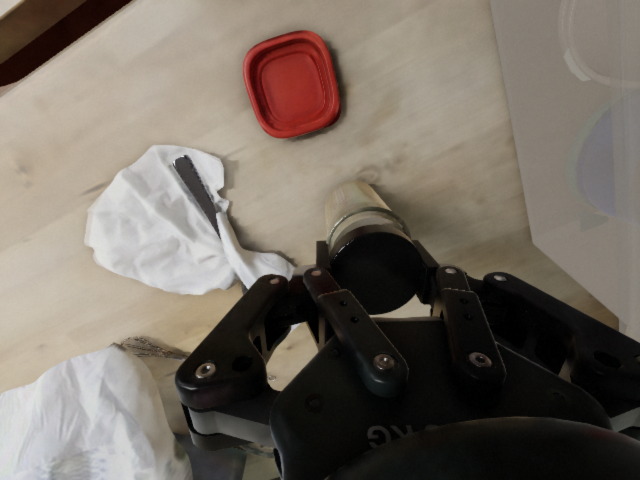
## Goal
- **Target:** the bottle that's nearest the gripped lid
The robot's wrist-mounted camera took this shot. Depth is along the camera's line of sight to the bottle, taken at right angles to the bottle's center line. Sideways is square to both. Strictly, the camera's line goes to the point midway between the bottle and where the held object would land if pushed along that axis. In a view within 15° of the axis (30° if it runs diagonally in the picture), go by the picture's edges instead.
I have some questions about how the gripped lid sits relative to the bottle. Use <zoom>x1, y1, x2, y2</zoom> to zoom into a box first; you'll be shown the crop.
<zoom>300, 180, 470, 350</zoom>
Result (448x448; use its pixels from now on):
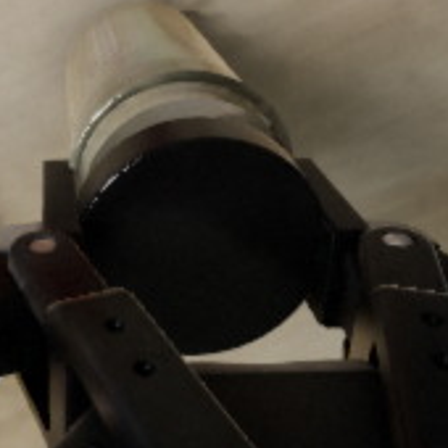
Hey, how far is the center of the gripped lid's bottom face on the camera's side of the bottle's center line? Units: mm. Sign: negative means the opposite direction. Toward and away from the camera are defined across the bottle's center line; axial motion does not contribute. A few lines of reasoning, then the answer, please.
Leading end at (190,227), bottle at (188,199)
Gap along the axis ≈ 3.5 mm
Pushed straight on, it lands at (187,219)
Its miss has a component of 18.7 px away from the camera
Scale that way ≈ 4.14 px/mm
Offset = 18.7 / 4.14 = 4.5 mm
=> -4.5
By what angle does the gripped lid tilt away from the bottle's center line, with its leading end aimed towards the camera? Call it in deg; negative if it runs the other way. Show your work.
If it were straight, the gripped lid would be seen about 30° from end-on
It's seen about 31° from end-on
Its tail end leans 31 - 30 = 1° away from the camera, so its leading end points towards the camera
=> 1
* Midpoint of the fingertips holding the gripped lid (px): (173,192)
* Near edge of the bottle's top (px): (151,106)
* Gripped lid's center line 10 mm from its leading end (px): (199,252)
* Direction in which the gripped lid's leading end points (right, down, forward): [-0.01, -0.40, 0.92]
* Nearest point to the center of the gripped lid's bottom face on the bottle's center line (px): (191,206)
